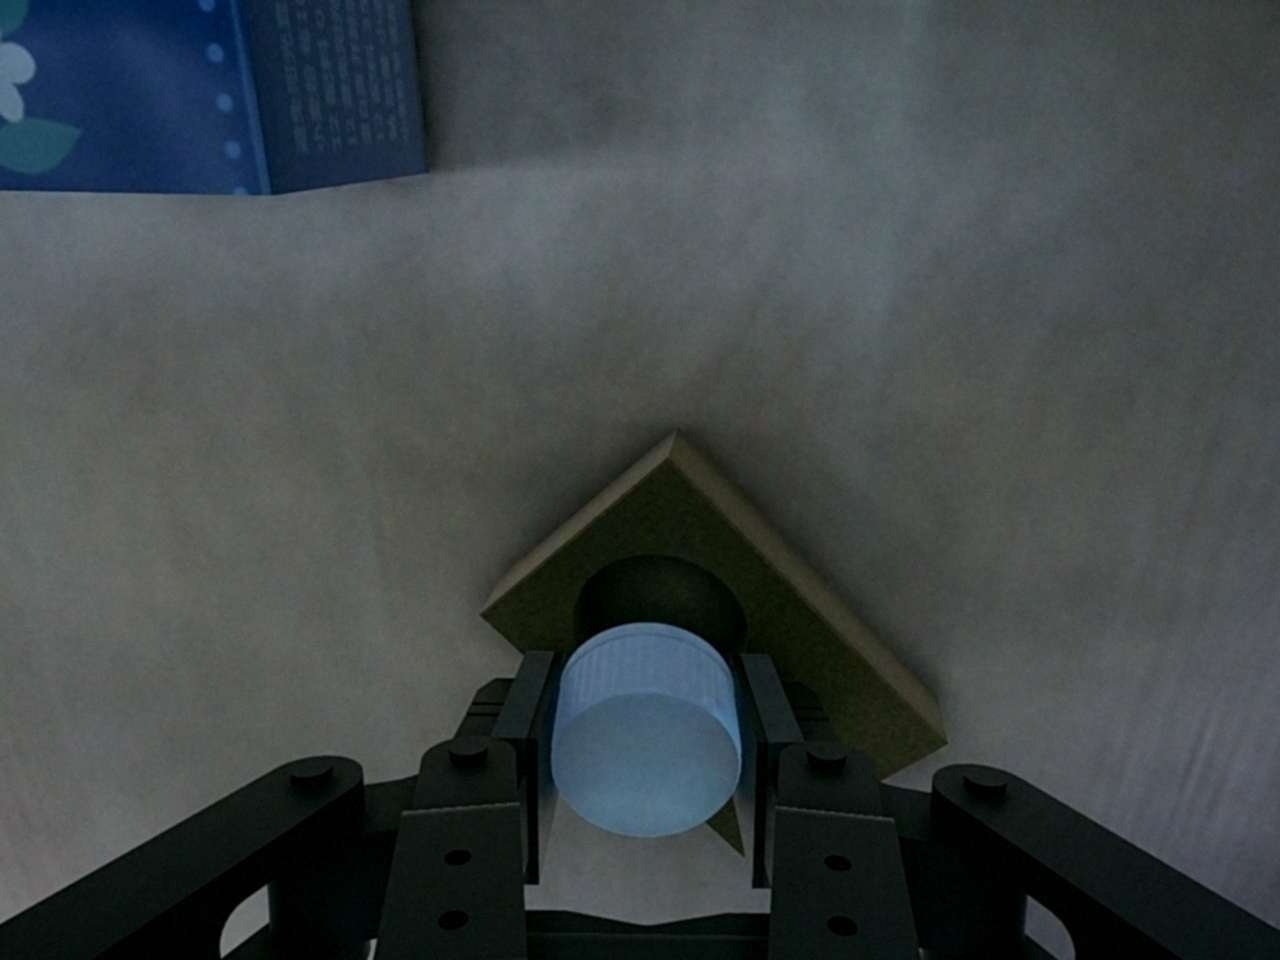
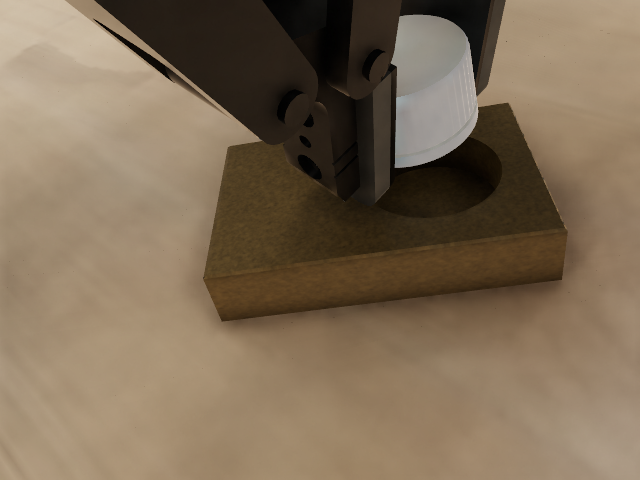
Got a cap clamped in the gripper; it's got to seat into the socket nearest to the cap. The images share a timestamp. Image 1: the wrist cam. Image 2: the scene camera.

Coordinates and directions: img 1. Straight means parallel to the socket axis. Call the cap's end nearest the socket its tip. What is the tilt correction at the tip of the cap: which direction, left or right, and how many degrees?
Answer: Right, 8°
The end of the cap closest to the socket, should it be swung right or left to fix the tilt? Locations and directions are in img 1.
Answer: It should be swung right.
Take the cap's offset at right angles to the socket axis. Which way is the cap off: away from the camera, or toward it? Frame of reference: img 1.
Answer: away
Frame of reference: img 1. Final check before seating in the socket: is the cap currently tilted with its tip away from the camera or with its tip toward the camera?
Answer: It is tilted with its tip 2° away from the camera.
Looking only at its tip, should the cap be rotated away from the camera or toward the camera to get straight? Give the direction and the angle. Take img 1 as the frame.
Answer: Toward the camera, 2°
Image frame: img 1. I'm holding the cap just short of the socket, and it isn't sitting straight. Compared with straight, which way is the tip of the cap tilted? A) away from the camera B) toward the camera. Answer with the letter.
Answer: A
